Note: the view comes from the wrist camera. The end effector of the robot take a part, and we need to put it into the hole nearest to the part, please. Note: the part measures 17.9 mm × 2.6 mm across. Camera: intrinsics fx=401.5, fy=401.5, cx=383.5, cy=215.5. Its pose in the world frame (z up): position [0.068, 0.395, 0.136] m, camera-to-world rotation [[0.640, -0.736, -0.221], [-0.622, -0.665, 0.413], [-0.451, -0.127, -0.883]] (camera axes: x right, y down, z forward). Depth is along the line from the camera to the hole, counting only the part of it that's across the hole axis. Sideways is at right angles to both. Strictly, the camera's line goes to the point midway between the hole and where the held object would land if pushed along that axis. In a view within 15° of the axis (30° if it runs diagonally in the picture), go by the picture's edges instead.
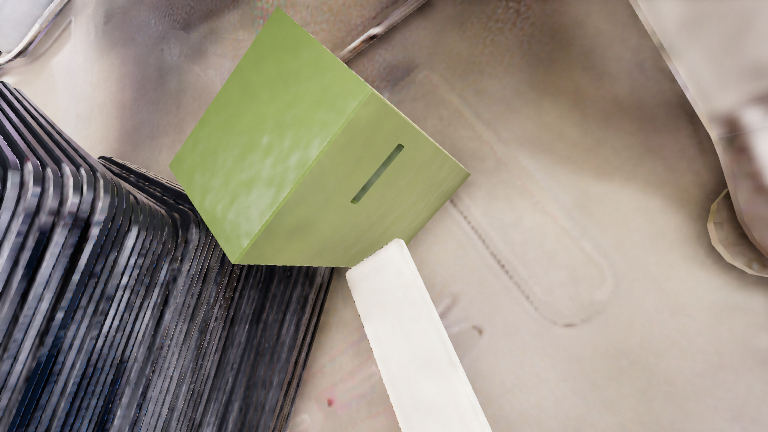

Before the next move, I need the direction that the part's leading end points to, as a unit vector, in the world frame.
[0.26, 0.95, -0.15]
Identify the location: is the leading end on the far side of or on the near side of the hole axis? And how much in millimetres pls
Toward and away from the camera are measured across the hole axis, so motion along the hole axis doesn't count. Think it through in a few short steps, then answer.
Leading end at [372, 255], hole at [377, 174]
Gap along the axis ≈ 10.9 mm
Pushed straight in, it lands at [347, 226]
Its miss has a component of 17.3 px to the far side
Scale that way ≈ 1.88 px/mm
Offset = 17.3 / 1.88 = 9.2 mm
Final answer: far side, 9.2 mm
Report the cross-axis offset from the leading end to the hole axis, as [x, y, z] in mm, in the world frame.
[16.2, 0.0, 5.2]
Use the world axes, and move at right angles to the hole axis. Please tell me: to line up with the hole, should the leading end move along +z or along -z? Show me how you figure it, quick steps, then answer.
Move right ≈ 14.3 mm, along [0.97, 0.00, -0.26]
Move to the far side ≈ -9.2 mm, along [-0.26, 0.00, -0.97]
z: 14.3 × -0.26 + -9.2 × -0.97 = 5.2 mm
Final answer: +z
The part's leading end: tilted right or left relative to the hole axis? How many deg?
right, 17°
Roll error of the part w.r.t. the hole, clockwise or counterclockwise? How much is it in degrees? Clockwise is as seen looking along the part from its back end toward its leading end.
0°
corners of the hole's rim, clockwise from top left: [399, 142], [405, 146], [356, 204], [349, 202]
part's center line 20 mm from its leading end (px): [403, 330]
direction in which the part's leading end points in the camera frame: [-0.36, -0.80, 0.47]
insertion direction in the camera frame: [-0.62, -0.66, 0.41]
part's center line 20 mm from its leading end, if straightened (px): [425, 317]
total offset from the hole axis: 17.0 mm
